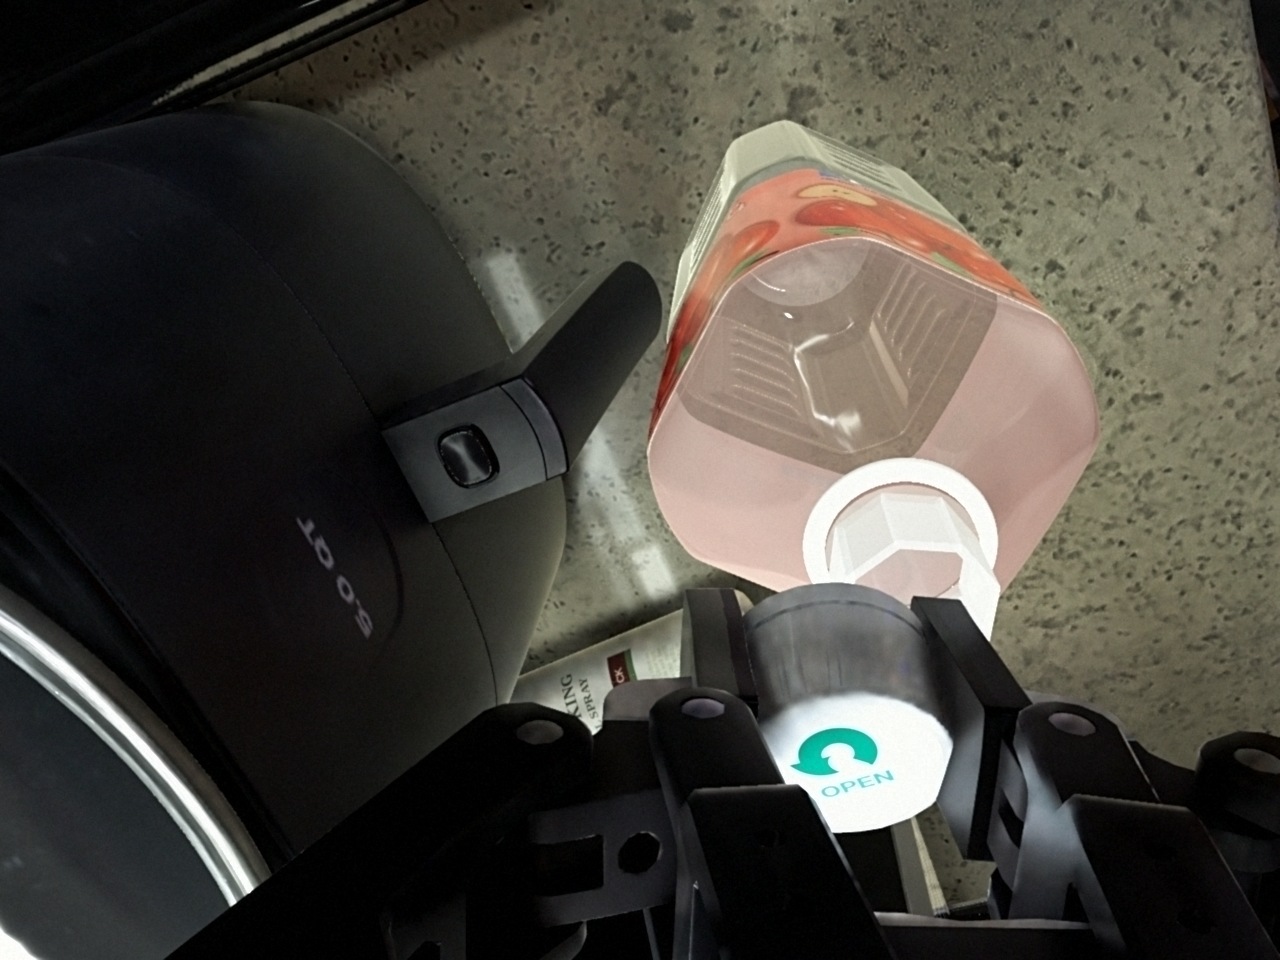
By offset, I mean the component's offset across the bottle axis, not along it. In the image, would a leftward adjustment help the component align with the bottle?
No
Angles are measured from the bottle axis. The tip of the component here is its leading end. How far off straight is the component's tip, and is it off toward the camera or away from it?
12°, toward the camera
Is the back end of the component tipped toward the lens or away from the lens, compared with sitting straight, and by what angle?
Away from the lens, 12°
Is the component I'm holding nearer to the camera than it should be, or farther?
It's farther than it should be.
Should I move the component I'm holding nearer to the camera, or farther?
I should move it nearer.
